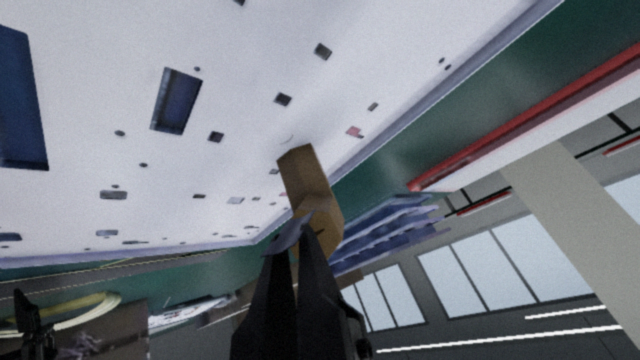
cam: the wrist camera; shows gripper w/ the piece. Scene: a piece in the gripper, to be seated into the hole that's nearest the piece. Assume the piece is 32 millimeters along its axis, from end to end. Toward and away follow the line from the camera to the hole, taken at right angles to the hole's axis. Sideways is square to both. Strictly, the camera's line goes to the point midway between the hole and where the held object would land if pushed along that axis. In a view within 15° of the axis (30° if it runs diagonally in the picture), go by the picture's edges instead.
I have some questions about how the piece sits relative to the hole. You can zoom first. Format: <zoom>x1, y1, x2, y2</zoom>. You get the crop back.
<zoom>240, 170, 370, 300</zoom>
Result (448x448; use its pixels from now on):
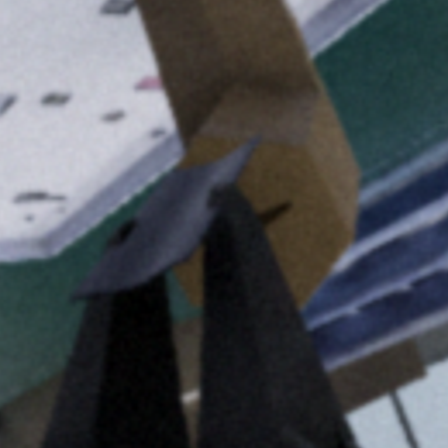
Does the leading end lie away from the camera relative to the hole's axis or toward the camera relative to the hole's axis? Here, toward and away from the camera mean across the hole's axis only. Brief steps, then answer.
Leading end at [215, 158], hole at [246, 229]
Gap along the axis ≈ 8.6 mm
Pushed straight in, it lands at [227, 137]
Its miss has a component of 74.7 px toward the camera
Scale that way ≈ 6.08 px/mm
Offset = 74.7 / 6.08 = 12.3 mm
Final answer: Toward
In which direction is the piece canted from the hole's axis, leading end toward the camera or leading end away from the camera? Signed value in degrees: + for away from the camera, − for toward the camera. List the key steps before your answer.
If it were straight, the piece would be seen about 24° from end-on
It's seen about 29° from end-on
Its back end leans 29 - 24 = 5° away from the camera, so its leading end points toward the camera
Final answer: -5
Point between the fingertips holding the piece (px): [180, 196]
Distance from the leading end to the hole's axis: 14.9 mm
